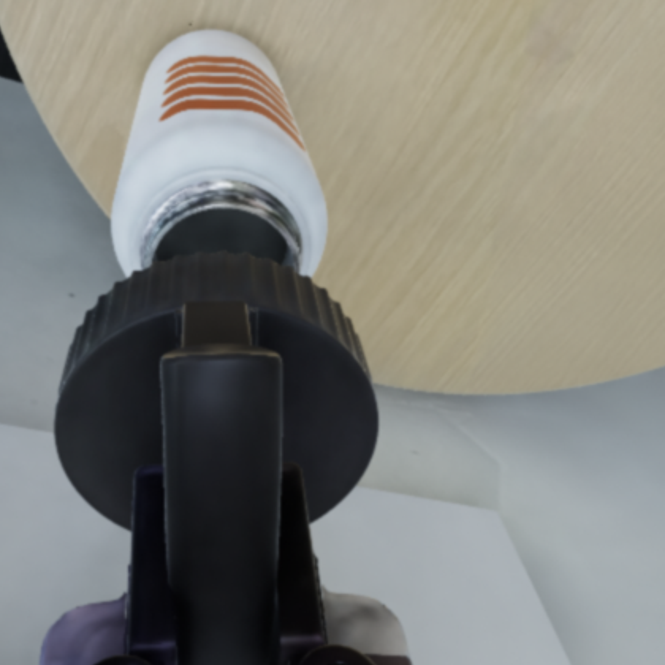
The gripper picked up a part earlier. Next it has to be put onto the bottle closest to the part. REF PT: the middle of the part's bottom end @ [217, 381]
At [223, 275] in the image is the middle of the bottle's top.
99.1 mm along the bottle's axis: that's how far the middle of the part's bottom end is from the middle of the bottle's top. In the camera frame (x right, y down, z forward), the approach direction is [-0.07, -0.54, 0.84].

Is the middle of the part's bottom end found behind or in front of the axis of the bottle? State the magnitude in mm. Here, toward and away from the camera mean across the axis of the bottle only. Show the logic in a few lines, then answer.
Leading end at [217, 381], bottle at [223, 275]
Gap along the axis ≈ 99.1 mm
Pushed straight on, it lands at [210, 208]
Its miss has a component of 67.0 px toward the viewer
Scale that way ≈ 2.48 px/mm
Offset = 67.0 / 2.48 = 27.0 mm
Answer: In front, 27.0 mm
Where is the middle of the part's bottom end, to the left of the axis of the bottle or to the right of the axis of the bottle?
Left
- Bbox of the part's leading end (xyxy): [66, 249, 362, 487]
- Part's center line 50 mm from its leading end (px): [222, 558]
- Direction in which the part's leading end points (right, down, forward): [-0.06, -0.54, 0.84]
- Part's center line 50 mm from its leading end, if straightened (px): [224, 558]
